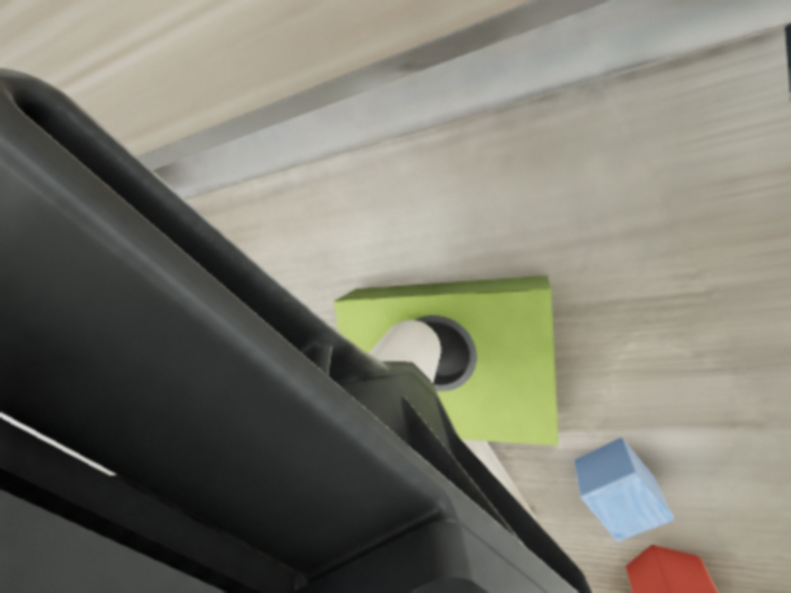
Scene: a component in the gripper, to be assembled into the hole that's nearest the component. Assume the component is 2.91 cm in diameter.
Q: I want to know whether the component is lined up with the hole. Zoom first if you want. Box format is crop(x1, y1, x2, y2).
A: crop(320, 280, 510, 470)
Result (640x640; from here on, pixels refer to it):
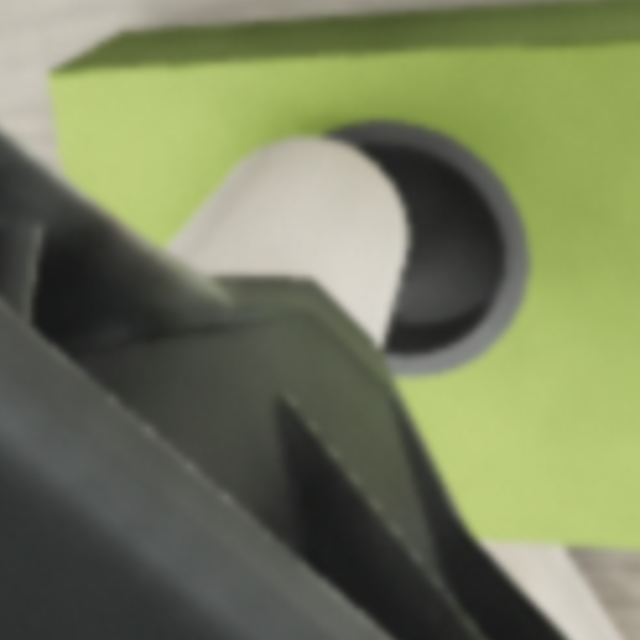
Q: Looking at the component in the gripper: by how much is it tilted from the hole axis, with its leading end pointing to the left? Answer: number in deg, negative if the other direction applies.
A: 6.5
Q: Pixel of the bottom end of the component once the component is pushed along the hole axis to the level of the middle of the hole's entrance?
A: (314, 223)
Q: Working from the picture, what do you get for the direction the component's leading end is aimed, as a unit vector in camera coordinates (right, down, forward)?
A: [0.19, -0.16, 0.97]
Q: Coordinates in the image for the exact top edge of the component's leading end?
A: (310, 136)
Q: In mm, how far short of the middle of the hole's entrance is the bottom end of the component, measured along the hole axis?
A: 3.5 mm
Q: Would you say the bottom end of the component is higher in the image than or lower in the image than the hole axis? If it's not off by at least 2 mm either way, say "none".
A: higher
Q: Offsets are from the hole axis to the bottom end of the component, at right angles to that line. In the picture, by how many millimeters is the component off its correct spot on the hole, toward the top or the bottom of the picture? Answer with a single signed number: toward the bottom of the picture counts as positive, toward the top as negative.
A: -3.0 mm
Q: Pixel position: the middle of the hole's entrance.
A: (390, 251)
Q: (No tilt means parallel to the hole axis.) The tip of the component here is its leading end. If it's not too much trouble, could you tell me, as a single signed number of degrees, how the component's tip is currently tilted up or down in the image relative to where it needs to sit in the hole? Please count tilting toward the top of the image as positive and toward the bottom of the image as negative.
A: -4.7°
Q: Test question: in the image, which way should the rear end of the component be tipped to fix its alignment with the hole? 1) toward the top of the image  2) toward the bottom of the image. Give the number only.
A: 2
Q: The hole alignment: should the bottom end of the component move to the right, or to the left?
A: right
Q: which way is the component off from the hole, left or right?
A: left
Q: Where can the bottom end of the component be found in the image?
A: (308, 232)
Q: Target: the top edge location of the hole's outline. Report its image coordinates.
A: (393, 143)
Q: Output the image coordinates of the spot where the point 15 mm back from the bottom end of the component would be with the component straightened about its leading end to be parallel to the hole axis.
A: (279, 271)
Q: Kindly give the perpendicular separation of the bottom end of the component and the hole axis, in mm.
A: 12.0 mm
